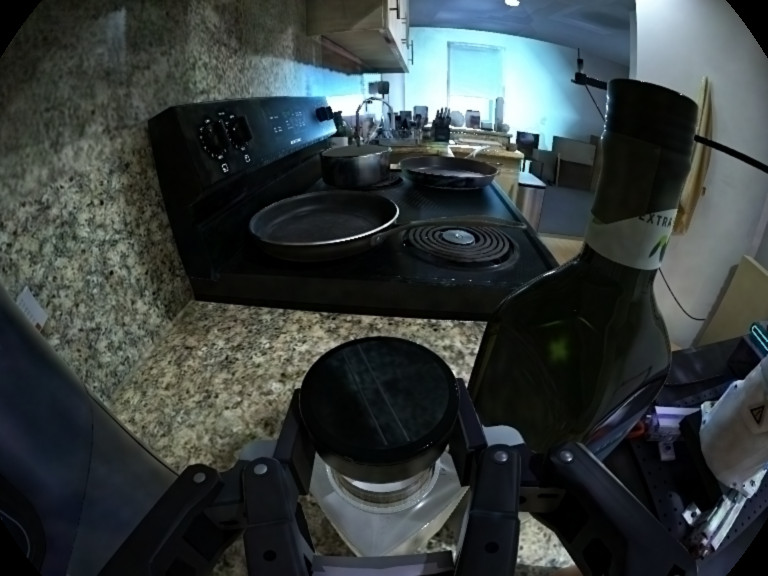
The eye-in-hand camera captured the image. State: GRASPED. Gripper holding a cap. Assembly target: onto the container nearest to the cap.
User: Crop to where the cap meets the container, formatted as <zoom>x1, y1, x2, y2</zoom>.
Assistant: <zoom>240, 340, 470, 570</zoom>
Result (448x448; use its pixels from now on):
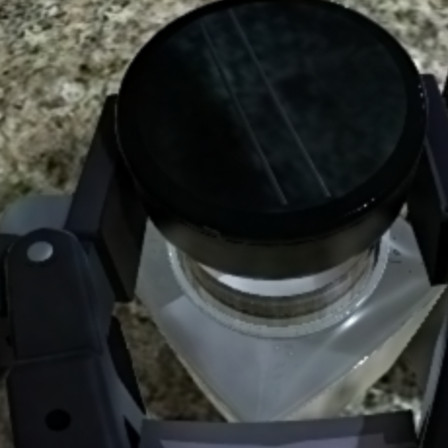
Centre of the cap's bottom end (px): (273,153)
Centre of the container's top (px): (277,204)
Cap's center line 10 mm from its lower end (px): (272,124)
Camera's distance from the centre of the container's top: 14.2 cm
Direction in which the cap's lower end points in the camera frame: [0.01, 0.84, 0.54]
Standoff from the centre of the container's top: 24 mm
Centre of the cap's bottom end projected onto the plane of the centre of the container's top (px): (276,207)
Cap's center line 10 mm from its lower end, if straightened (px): (271,125)
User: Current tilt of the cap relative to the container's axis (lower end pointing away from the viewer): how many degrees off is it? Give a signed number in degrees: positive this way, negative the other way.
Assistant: -1
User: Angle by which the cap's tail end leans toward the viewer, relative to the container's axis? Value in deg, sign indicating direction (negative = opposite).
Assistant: -1
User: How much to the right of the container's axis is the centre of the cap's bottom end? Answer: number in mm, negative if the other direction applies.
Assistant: 0
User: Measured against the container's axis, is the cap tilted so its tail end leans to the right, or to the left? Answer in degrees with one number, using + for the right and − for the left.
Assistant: 0
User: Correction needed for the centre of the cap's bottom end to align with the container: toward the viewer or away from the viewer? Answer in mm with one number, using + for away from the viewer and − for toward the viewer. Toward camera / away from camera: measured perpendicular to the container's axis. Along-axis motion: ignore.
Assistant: 1
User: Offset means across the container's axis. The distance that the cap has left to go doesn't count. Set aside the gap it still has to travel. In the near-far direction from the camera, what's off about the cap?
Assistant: It's too near the camera.
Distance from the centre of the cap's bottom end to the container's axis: 1 mm
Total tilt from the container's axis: 1 degree
